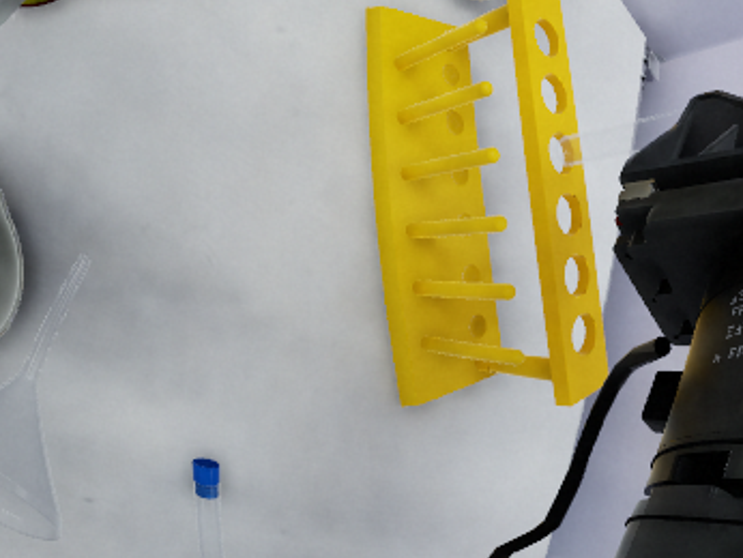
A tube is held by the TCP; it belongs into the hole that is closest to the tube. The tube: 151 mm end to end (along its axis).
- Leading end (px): [557, 153]
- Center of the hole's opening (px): [562, 153]
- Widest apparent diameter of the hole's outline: 43 px
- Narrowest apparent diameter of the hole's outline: 24 px
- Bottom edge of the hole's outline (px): [566, 174]
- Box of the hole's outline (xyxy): [549, 132, 574, 174]
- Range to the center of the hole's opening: 26.0 cm
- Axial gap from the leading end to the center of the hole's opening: 2.9 mm
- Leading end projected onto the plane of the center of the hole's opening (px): [552, 154]
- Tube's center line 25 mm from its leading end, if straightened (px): [599, 144]

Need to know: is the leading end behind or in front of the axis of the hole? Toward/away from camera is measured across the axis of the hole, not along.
In front

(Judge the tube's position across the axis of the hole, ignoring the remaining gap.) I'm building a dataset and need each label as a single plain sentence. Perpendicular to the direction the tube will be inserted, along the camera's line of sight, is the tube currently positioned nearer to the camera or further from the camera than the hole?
It is positioned nearer to the camera.
